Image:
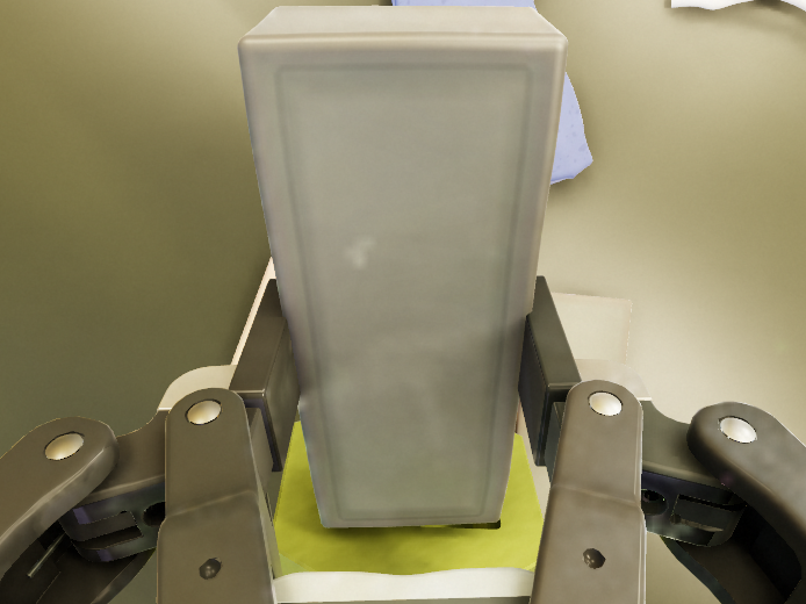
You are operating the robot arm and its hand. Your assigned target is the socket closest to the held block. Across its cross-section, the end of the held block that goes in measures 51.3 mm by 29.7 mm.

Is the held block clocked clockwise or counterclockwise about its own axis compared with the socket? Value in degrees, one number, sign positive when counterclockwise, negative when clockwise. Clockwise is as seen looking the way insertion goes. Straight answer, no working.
-0.7

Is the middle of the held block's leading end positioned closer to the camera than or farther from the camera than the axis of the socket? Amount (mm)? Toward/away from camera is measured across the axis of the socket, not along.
closer, 8 mm

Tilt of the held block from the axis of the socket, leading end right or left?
right

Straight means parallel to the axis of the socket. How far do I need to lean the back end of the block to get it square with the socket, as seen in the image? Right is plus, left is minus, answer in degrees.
6.6°

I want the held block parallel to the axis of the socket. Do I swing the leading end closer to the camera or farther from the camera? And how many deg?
closer, 4.0°

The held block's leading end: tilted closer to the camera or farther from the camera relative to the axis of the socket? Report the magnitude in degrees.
farther, 4.0°
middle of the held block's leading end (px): (410, 484)
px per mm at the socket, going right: 3.1
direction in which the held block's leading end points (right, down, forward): [-0.01, 0.81, 0.59]
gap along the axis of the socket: 9 mm
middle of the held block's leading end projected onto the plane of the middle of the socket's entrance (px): (407, 503)
